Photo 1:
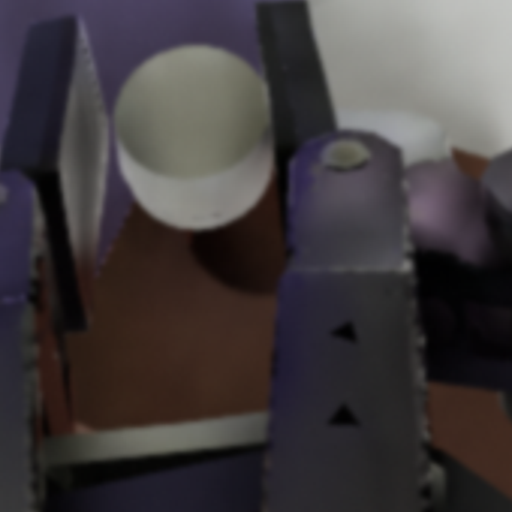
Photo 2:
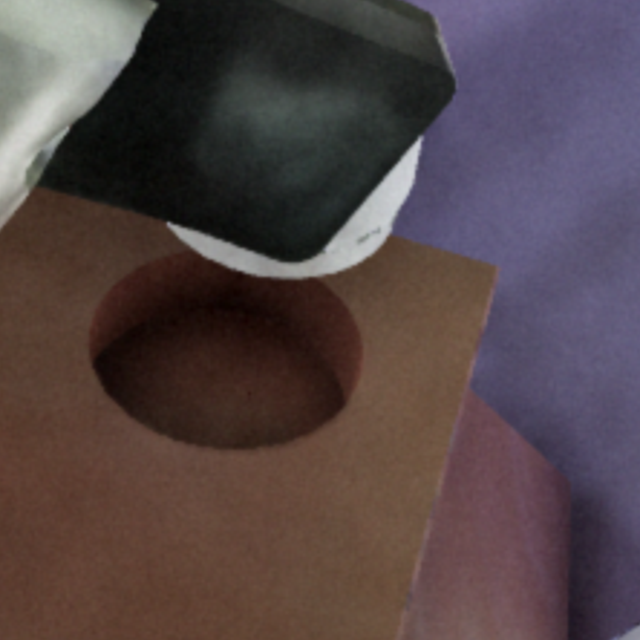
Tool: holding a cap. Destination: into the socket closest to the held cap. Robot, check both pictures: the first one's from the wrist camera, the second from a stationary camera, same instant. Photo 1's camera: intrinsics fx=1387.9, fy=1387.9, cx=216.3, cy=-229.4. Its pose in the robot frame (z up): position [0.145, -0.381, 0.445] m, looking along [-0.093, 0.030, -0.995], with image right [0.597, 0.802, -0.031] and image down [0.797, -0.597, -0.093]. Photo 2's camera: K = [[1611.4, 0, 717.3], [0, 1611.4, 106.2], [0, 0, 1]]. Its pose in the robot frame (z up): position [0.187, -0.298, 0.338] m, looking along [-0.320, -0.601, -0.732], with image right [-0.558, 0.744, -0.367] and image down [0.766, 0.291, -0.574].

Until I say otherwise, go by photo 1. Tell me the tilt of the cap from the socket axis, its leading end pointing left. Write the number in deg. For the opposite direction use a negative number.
0
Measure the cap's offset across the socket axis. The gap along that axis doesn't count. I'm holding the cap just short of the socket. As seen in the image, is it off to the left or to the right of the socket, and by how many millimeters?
To the left, 8.2 mm
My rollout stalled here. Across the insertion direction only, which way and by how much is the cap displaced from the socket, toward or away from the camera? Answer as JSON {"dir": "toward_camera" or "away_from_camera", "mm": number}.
{"dir": "away_from_camera", "mm": 4.3}
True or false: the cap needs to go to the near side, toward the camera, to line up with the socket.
True
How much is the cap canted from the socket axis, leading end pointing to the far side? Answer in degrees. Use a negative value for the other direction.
1
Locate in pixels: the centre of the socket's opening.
[265, 218]
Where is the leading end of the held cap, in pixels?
[200, 162]
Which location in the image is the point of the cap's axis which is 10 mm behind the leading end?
[193, 123]
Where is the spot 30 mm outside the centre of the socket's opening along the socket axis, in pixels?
[253, 97]
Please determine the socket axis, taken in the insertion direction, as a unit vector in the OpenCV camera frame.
[0.07, 0.74, 0.67]
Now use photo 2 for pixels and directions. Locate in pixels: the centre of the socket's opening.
[230, 343]
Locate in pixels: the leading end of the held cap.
[278, 194]
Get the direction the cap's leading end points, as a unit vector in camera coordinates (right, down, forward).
[-0.30, 0.76, 0.58]
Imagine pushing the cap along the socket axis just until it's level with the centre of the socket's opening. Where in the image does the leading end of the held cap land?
[261, 271]
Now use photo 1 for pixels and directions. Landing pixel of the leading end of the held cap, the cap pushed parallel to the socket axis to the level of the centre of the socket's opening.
[205, 199]
